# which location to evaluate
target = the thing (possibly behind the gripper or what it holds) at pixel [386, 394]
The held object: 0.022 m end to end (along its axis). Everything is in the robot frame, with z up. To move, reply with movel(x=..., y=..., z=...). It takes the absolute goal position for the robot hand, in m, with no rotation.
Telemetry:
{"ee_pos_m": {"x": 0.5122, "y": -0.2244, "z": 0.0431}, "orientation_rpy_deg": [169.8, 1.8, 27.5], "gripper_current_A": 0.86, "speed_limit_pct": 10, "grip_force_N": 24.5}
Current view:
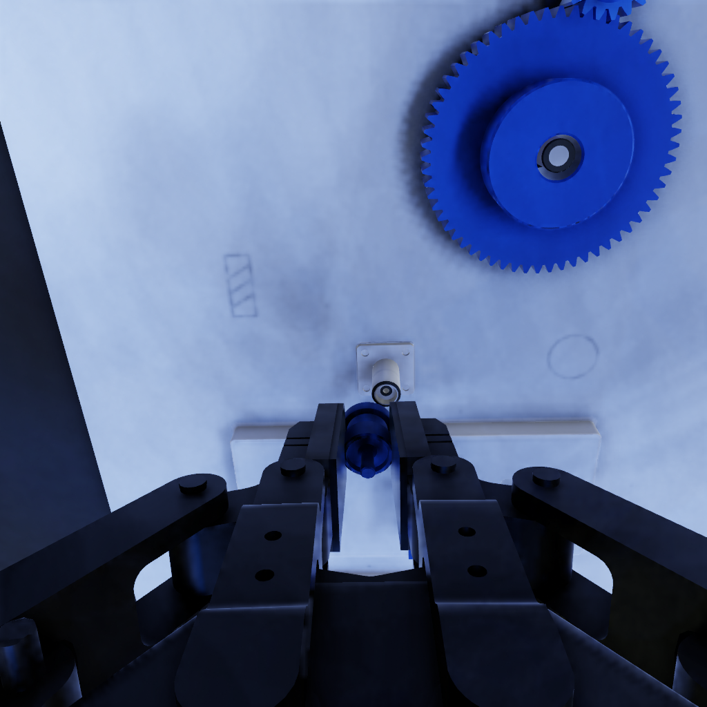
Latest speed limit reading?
10%
